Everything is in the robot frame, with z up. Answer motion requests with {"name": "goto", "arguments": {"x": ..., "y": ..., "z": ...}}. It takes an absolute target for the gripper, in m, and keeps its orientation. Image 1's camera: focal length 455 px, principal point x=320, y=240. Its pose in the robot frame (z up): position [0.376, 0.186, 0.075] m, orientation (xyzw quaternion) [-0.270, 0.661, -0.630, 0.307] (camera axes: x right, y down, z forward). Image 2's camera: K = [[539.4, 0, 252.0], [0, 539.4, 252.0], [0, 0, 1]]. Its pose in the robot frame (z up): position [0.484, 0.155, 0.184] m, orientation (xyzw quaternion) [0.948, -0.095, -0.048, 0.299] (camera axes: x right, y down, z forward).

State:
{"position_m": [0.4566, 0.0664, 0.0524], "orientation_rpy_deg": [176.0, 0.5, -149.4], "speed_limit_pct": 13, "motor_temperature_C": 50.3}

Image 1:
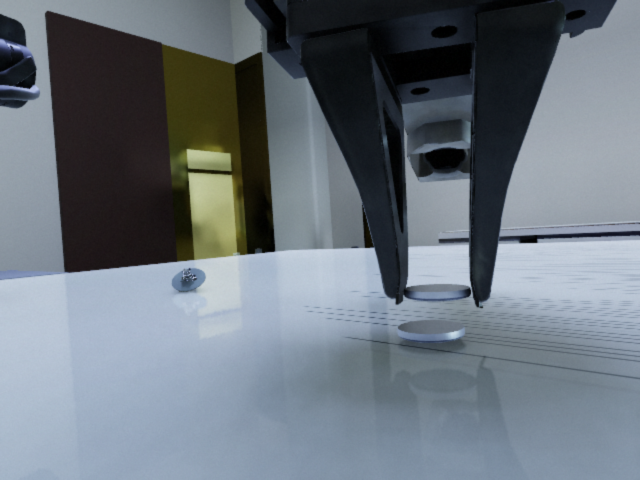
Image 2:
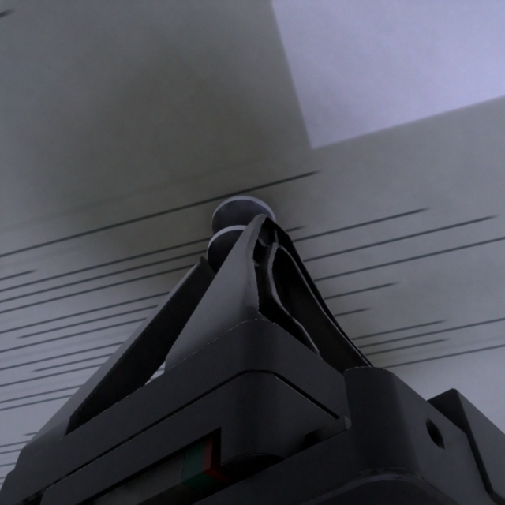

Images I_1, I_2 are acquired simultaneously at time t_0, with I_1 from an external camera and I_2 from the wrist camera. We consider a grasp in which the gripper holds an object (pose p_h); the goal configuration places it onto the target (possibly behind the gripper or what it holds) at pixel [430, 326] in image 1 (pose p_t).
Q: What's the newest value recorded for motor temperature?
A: 50.3 C
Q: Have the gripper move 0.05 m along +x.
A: {"name": "goto", "arguments": {"x": 0.5066, "y": 0.0664, "z": 0.0524}}
